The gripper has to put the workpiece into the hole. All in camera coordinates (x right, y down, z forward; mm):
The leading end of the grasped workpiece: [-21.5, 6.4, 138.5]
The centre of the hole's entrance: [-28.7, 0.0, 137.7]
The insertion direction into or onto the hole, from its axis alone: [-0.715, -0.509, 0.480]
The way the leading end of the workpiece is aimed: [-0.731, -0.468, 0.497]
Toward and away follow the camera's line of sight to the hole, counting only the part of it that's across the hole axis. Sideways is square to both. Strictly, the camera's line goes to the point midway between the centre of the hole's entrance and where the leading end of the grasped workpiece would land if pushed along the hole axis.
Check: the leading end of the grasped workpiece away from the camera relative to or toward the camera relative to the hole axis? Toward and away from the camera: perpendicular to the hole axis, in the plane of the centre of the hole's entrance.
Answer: away
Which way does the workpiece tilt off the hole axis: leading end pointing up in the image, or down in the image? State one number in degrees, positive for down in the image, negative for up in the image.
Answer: +2
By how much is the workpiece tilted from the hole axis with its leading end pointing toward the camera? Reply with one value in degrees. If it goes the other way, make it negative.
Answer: -1
